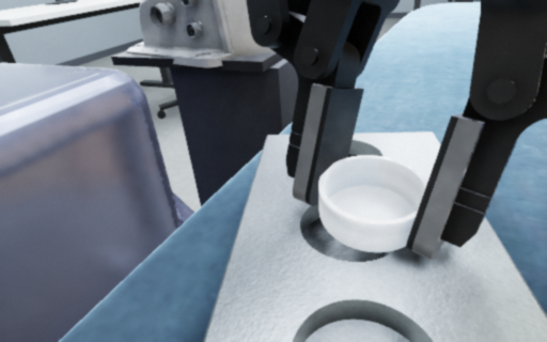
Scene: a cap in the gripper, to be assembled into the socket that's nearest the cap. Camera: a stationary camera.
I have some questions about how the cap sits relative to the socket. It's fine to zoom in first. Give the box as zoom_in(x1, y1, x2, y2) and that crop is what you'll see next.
zoom_in(210, 52, 500, 342)
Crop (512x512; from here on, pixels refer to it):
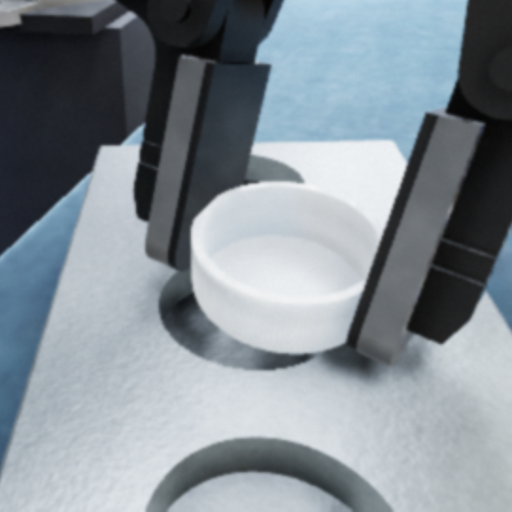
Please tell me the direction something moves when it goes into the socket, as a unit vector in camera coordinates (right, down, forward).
[0.08, 0.86, 0.51]
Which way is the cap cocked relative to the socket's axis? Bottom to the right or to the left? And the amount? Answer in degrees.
left, 2 degrees
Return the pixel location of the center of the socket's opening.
(248, 304)
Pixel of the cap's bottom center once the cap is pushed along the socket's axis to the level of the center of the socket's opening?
(279, 306)
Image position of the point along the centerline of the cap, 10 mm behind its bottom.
(286, 249)
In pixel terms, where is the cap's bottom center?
(280, 292)
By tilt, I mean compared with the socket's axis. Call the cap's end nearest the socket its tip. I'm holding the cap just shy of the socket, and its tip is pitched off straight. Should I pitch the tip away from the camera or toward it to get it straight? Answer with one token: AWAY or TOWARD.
TOWARD
